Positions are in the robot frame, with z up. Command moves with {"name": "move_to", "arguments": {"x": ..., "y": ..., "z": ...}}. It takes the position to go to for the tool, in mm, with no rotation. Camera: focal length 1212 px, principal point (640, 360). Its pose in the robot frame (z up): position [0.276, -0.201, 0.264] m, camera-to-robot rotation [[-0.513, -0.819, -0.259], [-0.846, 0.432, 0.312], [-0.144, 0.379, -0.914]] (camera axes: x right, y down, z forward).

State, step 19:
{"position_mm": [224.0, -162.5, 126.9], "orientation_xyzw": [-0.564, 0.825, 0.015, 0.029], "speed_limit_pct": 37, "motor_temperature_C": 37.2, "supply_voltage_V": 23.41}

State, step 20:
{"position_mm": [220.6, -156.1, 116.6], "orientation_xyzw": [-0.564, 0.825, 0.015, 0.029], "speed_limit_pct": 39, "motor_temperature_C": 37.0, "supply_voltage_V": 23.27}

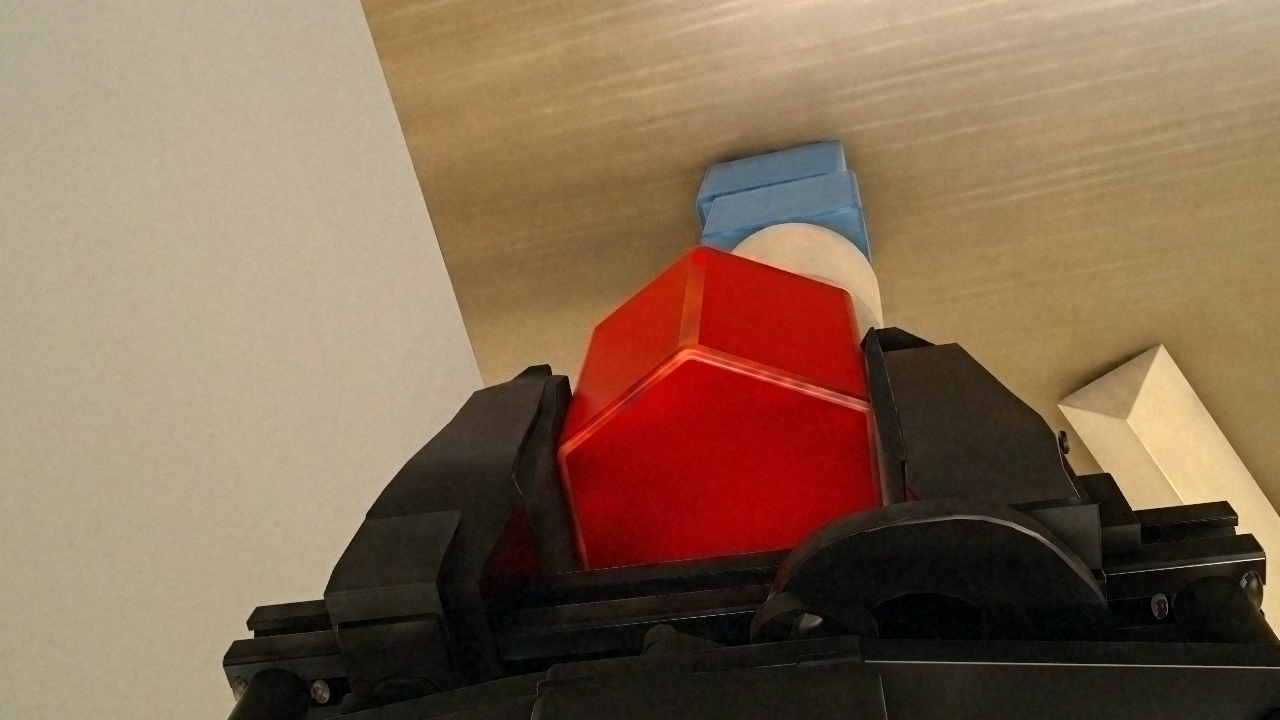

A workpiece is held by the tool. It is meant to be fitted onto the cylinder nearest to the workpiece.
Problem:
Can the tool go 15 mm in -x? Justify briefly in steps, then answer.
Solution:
Now at [220.6, -156.1, 116.6]
Move by [-15.0, 0.0, 0.0]
x: 220.6 - 15.0 = 205.6
y: -156.1 + 0.0 = -156.1
z: 116.6 + 0.0 = 116.6
So: {"name": "move_to", "arguments": {"x": 205.6, "y": -156.1, "z": 116.6}}

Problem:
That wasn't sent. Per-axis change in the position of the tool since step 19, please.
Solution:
[-3.4, 6.4, -10.3]
